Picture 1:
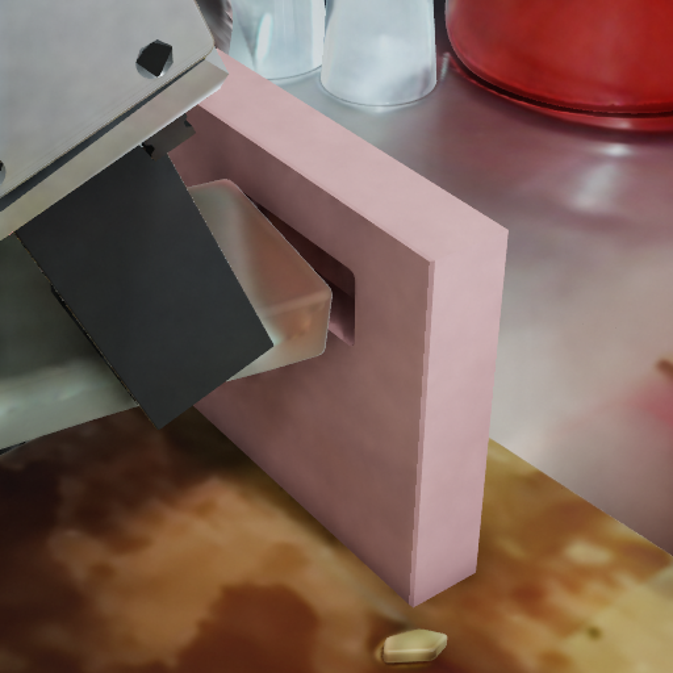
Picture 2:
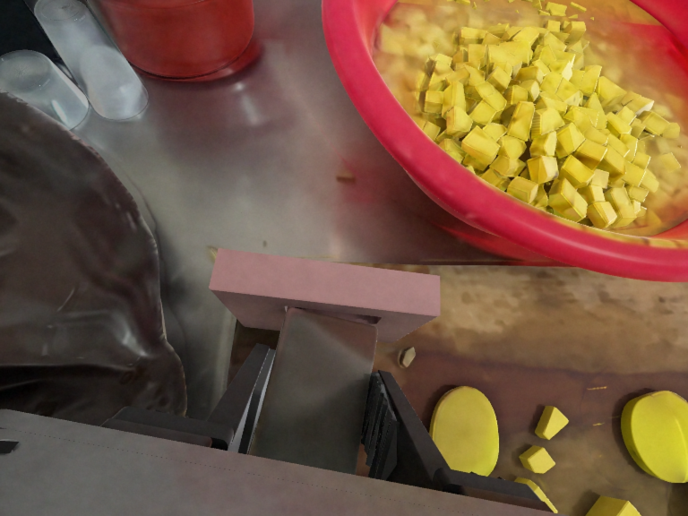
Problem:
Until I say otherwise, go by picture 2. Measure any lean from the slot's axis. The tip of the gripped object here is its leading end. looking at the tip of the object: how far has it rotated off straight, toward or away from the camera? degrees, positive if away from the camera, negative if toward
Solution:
+3°

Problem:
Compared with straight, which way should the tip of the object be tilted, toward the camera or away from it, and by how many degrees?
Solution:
Toward the camera, 3°

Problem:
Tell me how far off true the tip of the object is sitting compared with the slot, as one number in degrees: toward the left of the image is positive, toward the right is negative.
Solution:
-5°
